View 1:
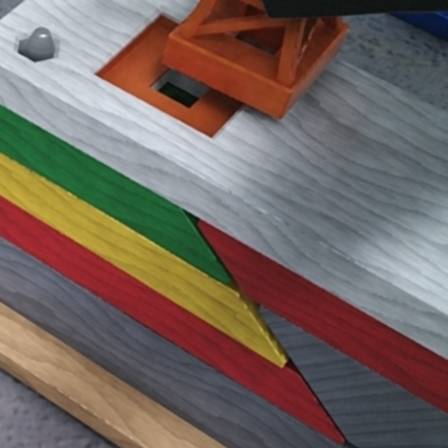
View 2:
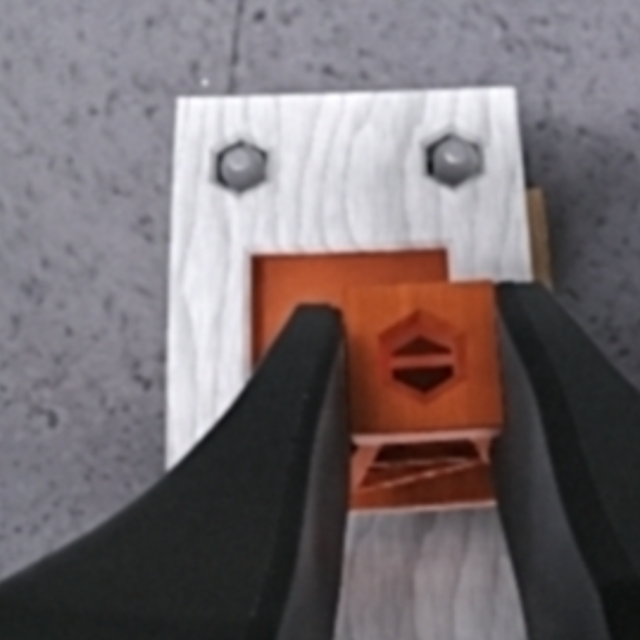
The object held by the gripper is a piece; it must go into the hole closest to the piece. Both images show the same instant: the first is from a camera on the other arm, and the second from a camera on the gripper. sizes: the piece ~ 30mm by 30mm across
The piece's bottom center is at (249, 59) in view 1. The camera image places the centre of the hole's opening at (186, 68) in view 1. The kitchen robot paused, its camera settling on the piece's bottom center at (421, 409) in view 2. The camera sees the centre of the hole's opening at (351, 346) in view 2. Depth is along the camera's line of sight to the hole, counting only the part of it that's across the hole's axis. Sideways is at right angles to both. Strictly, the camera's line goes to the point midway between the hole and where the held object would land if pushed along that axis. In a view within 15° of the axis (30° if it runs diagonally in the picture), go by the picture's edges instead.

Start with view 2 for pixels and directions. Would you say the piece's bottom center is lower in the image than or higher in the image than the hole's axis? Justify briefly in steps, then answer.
Bottom at (421, 409), hole at (351, 346)
Gap along the axis ≈ 2.0 mm
Pushed straight in, it lands at (420, 410)
Its miss has a component of 63.1 px toward the bottom of the picture
Scale that way ≈ 6.52 px/mm
Offset = 63.1 / 6.52 = 9.7 mm
=> Lower
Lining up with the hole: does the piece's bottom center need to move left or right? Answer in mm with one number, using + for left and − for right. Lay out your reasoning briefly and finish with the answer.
Bottom at (421, 409), hole at (351, 346)
Gap along the axis ≈ 2.0 mm
Pushed straight in, it lands at (420, 410)
Its miss has a component of 70.6 px right
Scale that way ≈ 6.74 px/mm
Offset = 70.6 / 6.74 = 10.5 mm
=> 10.5
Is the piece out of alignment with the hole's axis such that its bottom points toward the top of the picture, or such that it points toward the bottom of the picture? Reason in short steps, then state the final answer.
Bottom at (421, 409)
30 mm back along its center line: (422, 373)
If it were straight, that would be at (423, 381)
The difference has a component of 7.6 px toward the top of the picture
At about 8.15 px/mm, that's 7.6 / 8.15 = 0.9 mm
Its top leans asin(0.9 / 30) = 2° that way, so its bottom points toward the bottom of the picture
=> Down
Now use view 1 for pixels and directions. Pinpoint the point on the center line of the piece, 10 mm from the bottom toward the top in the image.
(263, 22)
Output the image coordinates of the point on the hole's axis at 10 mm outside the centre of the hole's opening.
(199, 31)
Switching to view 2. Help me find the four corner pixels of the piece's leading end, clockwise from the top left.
(314, 316), (514, 305), (532, 501), (322, 514)
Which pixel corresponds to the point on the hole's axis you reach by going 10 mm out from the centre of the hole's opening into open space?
(347, 334)
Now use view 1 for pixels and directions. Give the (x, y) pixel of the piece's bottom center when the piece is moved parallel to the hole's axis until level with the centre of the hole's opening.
(246, 67)
